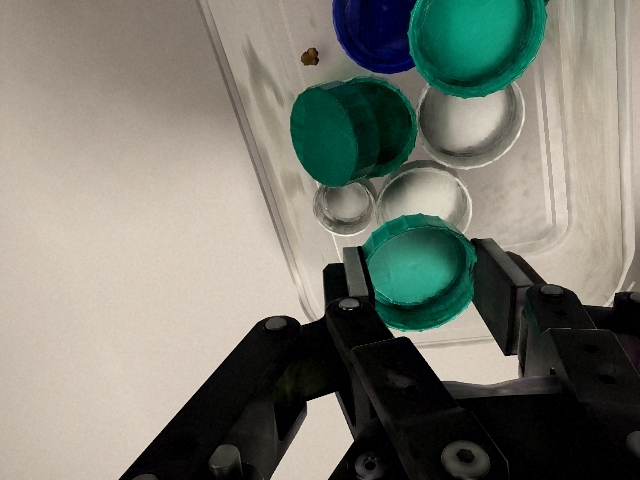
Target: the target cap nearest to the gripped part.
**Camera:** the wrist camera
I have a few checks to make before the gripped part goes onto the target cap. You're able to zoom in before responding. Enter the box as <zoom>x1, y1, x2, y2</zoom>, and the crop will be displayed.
<zoom>270, 110, 540, 380</zoom>
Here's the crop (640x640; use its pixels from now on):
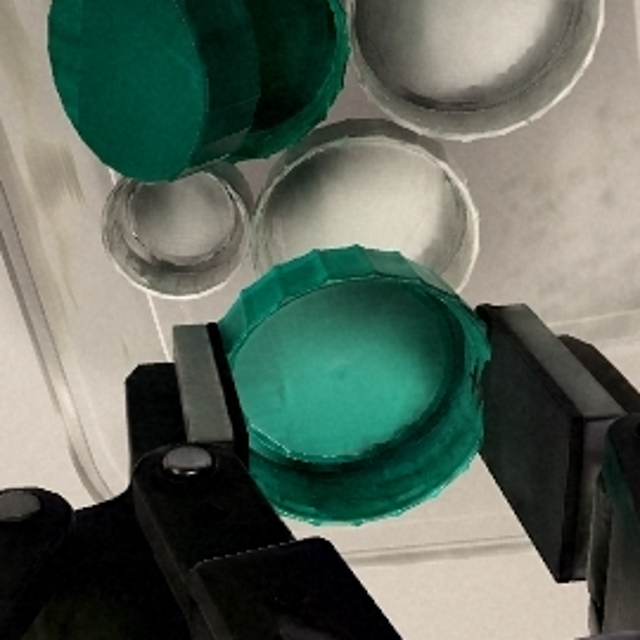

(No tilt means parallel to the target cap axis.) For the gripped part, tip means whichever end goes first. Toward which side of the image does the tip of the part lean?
Left

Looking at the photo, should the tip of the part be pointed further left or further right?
It should be pointed further right.

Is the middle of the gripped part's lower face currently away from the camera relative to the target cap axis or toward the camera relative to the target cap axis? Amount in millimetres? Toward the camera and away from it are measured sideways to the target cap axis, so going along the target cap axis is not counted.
2.0 mm away

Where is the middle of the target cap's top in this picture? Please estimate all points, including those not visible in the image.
(362, 243)

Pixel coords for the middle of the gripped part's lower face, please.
(338, 364)

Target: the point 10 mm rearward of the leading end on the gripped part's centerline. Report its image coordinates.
(351, 400)

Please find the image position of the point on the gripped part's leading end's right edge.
(473, 353)

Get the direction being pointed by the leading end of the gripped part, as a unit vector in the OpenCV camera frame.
[-0.02, -0.45, 0.89]

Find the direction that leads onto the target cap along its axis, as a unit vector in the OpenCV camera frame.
[0.18, -0.46, 0.87]

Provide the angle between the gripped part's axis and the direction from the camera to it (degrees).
32

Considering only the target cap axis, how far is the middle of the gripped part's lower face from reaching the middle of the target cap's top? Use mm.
39.7 mm

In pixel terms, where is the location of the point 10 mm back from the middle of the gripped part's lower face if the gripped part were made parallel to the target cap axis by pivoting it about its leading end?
(337, 400)

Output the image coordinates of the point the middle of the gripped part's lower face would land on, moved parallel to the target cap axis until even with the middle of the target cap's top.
(341, 253)

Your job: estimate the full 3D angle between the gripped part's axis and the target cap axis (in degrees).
12

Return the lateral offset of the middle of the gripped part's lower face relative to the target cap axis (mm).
4.2
